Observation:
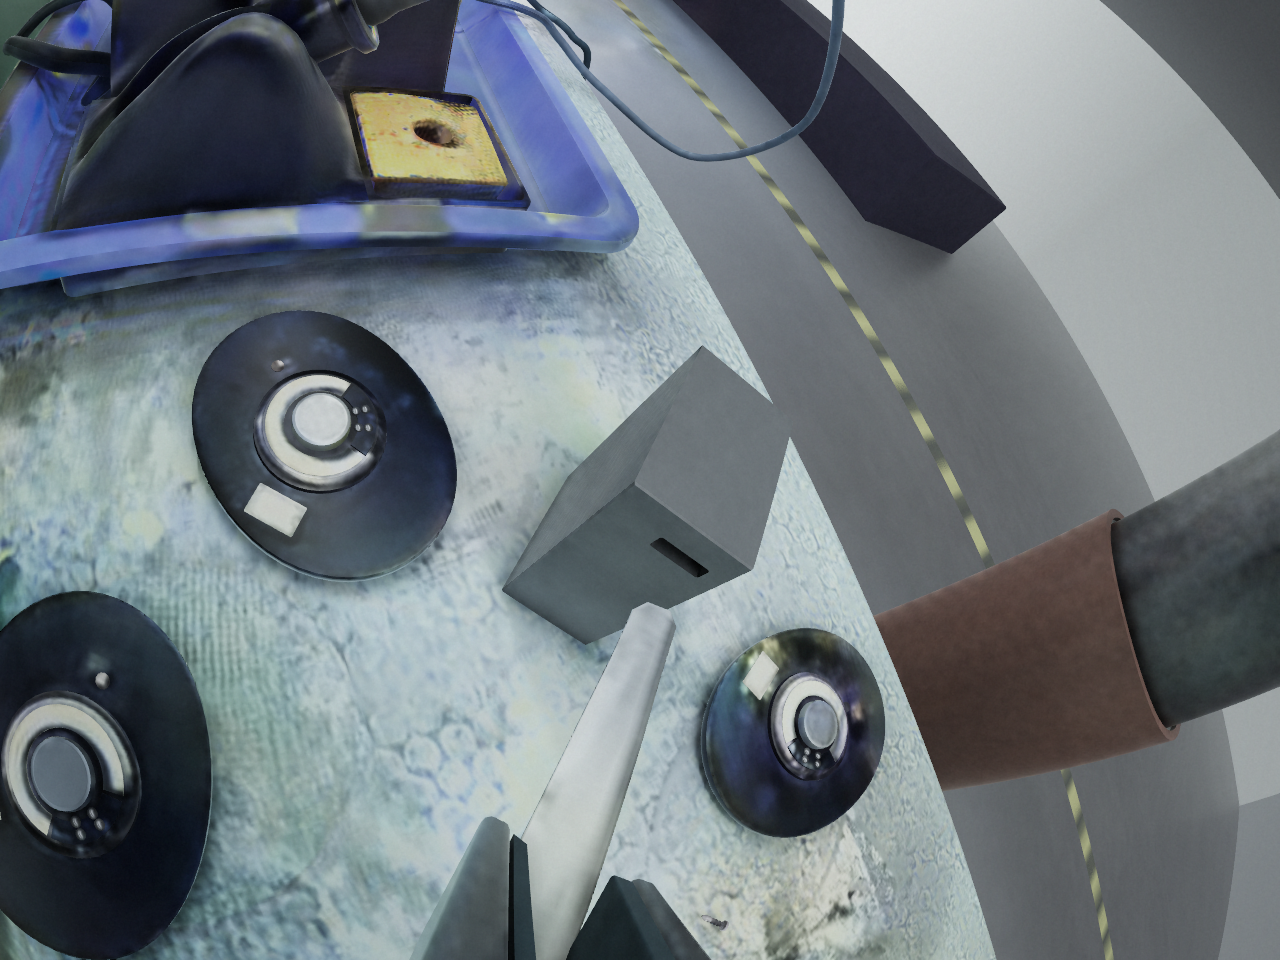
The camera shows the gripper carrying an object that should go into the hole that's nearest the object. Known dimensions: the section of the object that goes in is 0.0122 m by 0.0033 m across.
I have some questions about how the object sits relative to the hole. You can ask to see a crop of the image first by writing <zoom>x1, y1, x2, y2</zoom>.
<zoom>440, 410, 860, 830</zoom>
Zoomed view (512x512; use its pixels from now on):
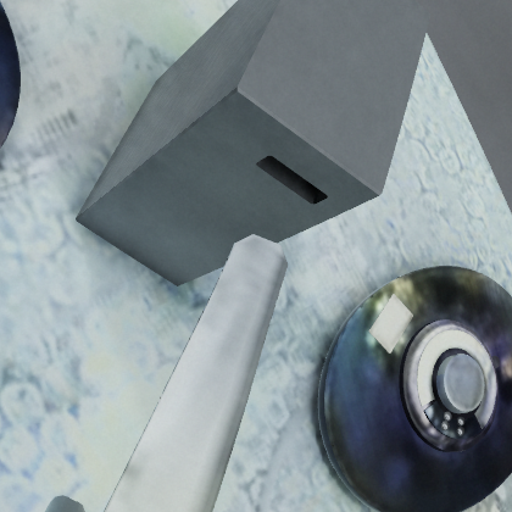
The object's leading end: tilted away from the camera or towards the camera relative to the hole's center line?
Away
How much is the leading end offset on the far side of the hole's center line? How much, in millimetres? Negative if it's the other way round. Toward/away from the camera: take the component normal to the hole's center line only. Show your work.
Leading end at [265, 243], hole at [292, 180]
Gap along the axis ≈ 14.9 mm
Pushed straight in, it lands at [292, 175]
Its miss has a component of 4.8 px towards the camera
Scale that way ≈ 3.08 px/mm
Offset = 4.8 / 3.08 = 1.6 mm
=> -1.6
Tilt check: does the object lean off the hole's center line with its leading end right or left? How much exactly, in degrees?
Left, 1°
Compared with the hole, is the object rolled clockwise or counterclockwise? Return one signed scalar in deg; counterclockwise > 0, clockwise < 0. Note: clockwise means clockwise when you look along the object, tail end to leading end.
23
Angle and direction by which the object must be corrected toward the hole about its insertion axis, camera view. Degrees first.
23° clockwise
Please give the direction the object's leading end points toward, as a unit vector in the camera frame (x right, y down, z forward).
[0.29, -0.57, 0.77]
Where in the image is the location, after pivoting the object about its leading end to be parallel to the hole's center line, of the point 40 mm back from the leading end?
[173, 463]
